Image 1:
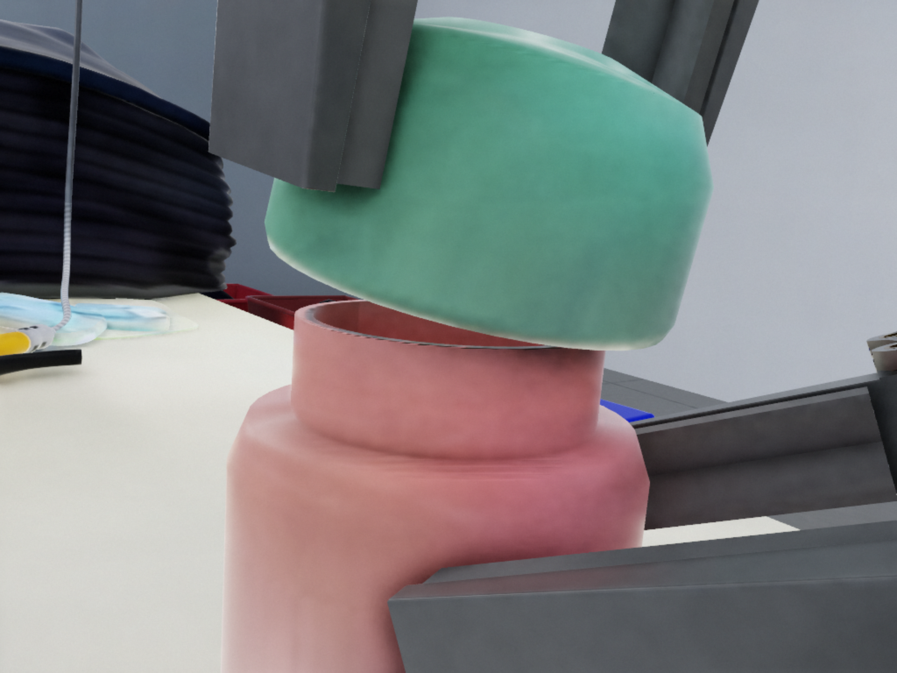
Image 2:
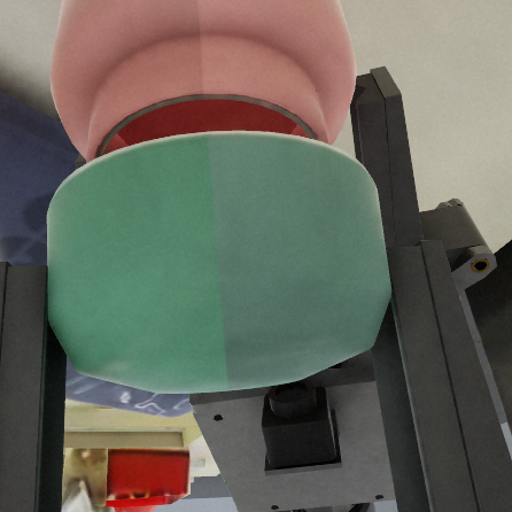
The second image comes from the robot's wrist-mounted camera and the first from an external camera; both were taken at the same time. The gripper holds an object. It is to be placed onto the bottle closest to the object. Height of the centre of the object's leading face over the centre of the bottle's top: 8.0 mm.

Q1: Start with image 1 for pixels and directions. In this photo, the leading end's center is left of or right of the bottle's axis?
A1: right
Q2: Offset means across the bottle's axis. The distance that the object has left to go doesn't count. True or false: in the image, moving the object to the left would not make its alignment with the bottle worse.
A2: True
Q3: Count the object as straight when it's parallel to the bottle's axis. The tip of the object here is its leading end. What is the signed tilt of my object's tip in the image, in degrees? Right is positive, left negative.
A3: -10°
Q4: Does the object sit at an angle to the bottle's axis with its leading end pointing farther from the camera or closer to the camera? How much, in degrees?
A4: 6° farther
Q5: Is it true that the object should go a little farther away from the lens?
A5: Yes
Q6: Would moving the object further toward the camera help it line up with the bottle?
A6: No
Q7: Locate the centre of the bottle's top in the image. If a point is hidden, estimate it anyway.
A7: x=452, y=320
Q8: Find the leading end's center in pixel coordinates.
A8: x=470, y=278
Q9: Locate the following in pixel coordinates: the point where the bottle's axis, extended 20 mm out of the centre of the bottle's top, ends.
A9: x=461, y=208
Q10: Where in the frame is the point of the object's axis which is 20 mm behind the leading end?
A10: x=499, y=166
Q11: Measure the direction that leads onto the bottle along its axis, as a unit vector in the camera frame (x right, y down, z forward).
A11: [-0.08, 0.98, 0.16]
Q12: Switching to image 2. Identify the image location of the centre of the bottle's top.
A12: x=210, y=175
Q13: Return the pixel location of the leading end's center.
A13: x=214, y=209
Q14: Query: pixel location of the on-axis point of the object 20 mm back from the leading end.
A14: x=220, y=292
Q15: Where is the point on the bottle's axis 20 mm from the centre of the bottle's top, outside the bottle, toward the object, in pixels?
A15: x=213, y=247
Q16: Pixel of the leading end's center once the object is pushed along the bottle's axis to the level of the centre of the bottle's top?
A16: x=212, y=182
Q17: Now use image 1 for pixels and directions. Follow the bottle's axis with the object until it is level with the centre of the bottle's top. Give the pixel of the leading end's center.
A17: x=466, y=322
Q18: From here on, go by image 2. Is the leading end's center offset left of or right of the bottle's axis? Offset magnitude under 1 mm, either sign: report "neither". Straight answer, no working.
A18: neither
